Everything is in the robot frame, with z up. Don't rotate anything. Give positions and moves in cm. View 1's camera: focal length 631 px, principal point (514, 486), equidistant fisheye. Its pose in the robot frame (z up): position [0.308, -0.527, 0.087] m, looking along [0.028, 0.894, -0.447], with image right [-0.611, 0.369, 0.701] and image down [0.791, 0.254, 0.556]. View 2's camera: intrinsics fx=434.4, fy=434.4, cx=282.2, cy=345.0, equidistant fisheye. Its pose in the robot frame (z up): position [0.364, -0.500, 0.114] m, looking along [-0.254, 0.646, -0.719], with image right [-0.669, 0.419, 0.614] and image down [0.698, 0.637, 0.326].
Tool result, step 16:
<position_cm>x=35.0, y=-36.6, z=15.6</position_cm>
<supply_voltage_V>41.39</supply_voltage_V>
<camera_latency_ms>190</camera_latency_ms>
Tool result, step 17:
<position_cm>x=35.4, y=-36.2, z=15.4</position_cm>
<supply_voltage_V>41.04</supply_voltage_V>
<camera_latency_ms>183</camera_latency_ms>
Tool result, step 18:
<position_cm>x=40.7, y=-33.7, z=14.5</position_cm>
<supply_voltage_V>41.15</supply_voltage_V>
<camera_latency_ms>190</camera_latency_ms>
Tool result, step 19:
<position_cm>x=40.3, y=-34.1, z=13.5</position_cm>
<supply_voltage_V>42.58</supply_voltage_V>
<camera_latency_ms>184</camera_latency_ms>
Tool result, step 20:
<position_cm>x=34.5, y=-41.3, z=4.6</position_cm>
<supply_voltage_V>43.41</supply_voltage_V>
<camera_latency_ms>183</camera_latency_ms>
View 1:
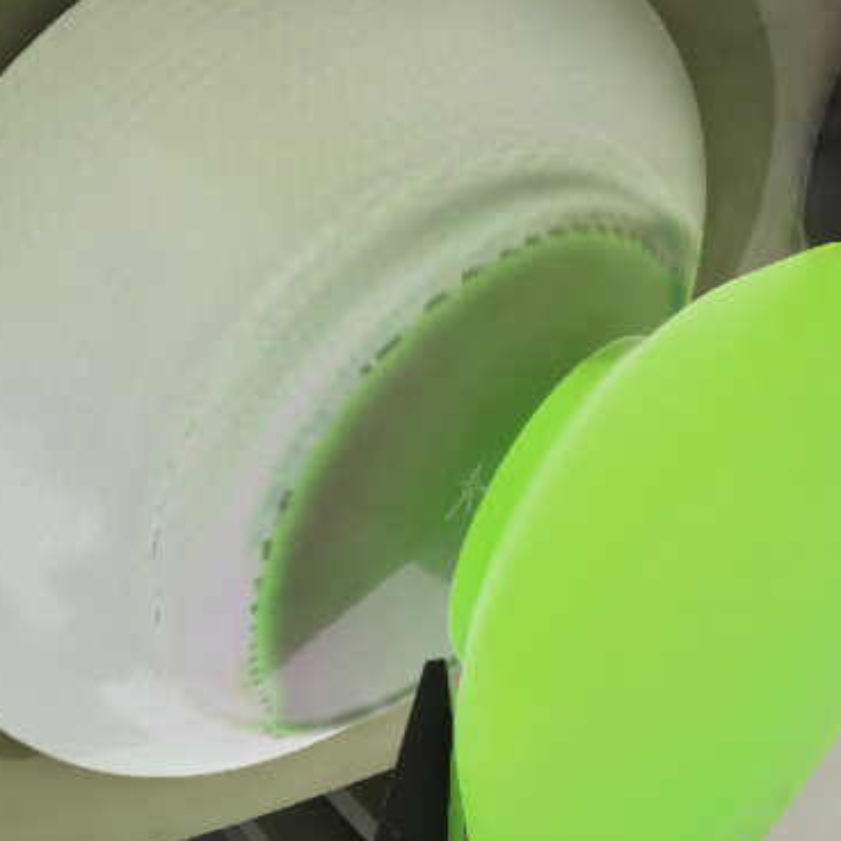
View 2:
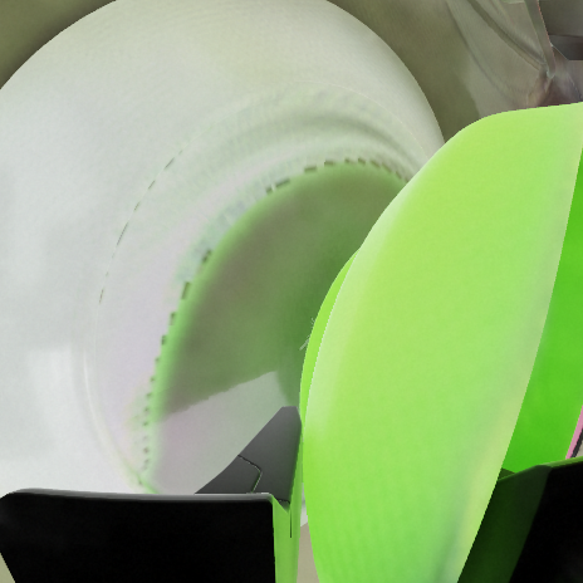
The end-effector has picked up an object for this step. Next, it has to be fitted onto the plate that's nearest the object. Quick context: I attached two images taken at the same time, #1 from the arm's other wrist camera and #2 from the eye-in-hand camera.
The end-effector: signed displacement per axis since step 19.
x=-5.8, y=-7.2, z=-8.9
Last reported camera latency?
183 ms
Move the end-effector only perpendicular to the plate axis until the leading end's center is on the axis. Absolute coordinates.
x=35.4, y=-43.1, z=4.6
